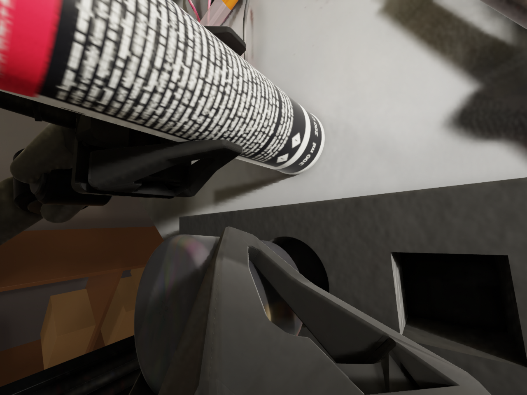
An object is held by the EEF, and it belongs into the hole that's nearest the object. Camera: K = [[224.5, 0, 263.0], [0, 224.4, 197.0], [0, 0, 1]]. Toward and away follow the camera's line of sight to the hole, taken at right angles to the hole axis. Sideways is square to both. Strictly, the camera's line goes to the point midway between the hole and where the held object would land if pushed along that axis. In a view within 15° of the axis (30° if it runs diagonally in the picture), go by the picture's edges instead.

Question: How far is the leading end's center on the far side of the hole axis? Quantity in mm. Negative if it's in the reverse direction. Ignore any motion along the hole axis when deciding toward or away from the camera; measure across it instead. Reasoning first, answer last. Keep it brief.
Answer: Leading end at x=258, y=293, hole at x=286, y=280
Gap along the axis ≈ 31.5 mm
Pushed straight in, it lands at x=290, y=279
Its miss has a component of 3.9 px closer to the camera
Scale that way ≈ 1.31 px/mm
Offset = 3.9 / 1.31 = 3.0 mm
So: -3.0
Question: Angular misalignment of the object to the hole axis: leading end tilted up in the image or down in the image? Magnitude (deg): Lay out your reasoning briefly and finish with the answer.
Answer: Leading end at x=258, y=293
50 mm back along its center line: x=164, y=310
If it were straight, that would be at x=165, y=333
The difference has a component of 21.9 px up in the image
At about 3.14 px/mm, that's 21.9 / 3.14 = 7.0 mm
Its back end leans asin(7.0 / 50) = 8° that way, so its leading end points down in the image
So: down, 8°
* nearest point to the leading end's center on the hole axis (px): x=254, y=294
